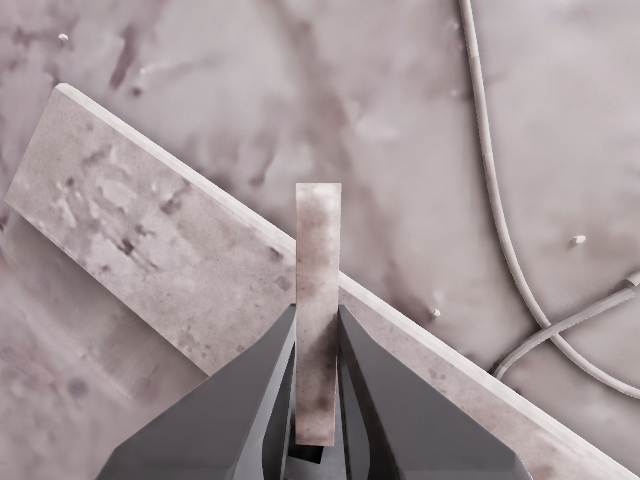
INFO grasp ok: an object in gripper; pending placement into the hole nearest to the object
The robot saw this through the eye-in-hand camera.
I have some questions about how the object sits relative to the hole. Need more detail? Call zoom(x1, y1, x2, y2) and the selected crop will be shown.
zoom(220, 250, 450, 480)
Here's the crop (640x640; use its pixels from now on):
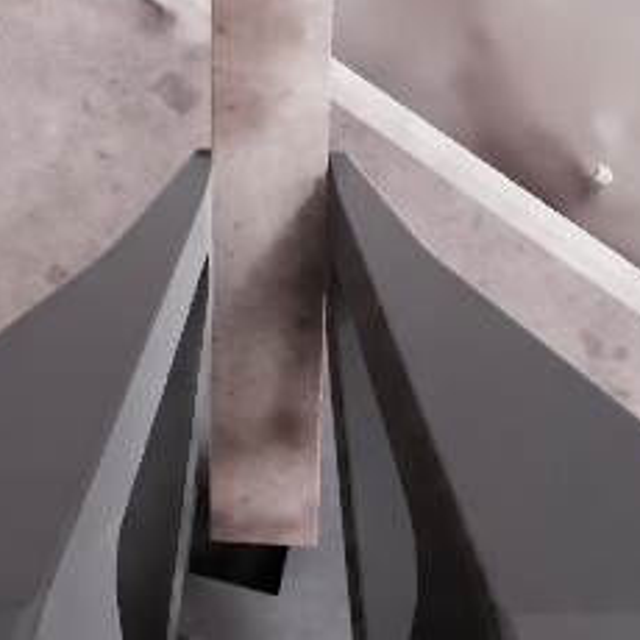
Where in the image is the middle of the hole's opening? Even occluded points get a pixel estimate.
(234, 536)
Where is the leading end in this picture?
(265, 502)
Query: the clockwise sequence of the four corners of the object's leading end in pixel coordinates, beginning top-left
(220, 461), (315, 465), (317, 548), (209, 543)
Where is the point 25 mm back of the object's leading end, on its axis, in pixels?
(268, 359)
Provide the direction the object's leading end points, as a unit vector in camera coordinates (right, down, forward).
[-0.02, 0.99, 0.17]
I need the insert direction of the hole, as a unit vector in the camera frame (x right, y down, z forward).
[-0.11, 0.99, 0.10]
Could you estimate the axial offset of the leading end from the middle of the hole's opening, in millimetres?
6.4
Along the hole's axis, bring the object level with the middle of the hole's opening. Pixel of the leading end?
(261, 539)
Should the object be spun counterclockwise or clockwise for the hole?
Clockwise
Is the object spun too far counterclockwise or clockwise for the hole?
Counterclockwise
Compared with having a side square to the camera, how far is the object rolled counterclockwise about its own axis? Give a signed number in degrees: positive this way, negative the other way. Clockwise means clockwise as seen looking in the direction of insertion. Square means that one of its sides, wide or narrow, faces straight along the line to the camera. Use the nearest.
-2
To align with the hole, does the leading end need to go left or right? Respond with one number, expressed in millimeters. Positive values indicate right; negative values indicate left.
-4.3
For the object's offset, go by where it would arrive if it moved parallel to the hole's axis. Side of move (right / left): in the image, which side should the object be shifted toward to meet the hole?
Left
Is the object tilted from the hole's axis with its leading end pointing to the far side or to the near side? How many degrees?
4° to the far side
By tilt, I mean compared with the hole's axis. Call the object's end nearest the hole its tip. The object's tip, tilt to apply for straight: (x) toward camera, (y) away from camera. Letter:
x
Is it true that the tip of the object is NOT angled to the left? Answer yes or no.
yes
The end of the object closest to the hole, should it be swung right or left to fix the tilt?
It should be swung left.
